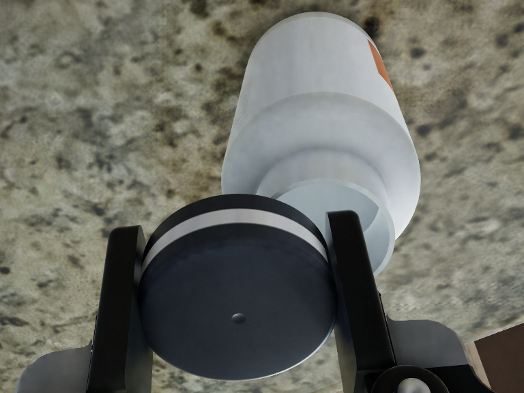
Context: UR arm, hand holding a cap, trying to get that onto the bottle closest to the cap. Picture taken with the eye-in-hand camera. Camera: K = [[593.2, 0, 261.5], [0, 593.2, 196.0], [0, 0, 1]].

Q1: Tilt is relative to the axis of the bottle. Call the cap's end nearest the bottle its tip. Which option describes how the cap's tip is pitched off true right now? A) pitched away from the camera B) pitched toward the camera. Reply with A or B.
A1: B

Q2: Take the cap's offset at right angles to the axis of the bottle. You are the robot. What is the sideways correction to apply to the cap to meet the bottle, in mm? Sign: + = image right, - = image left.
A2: +18.3 mm

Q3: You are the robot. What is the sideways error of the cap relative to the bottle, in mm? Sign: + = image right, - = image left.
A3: -18.3 mm

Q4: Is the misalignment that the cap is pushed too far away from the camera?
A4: Yes

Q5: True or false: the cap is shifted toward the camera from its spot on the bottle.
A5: False

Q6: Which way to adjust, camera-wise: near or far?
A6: Near.

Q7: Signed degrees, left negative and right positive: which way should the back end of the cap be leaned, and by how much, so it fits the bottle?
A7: -7°

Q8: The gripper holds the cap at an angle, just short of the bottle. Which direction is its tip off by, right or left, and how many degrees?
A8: Left, 7 degrees
